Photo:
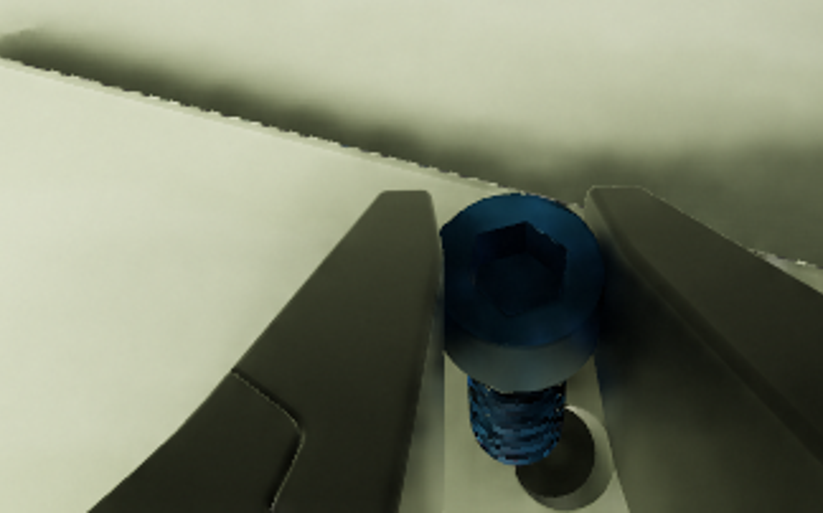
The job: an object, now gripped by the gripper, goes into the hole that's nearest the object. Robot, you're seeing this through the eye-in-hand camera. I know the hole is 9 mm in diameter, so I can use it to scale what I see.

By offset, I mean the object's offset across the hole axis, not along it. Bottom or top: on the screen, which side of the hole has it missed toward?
top
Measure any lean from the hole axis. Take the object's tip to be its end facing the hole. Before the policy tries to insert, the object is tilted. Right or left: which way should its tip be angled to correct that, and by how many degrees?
Left, 2.2 degrees
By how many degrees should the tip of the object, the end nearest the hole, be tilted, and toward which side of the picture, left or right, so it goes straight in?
2.2° to the left
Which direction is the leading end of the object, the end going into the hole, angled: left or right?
right
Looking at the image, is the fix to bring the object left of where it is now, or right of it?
The fix is to bring it right.
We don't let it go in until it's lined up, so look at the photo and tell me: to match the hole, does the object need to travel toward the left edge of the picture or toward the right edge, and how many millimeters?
Toward the right edge, 4 mm
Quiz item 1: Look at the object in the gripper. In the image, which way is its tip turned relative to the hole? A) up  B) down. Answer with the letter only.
B
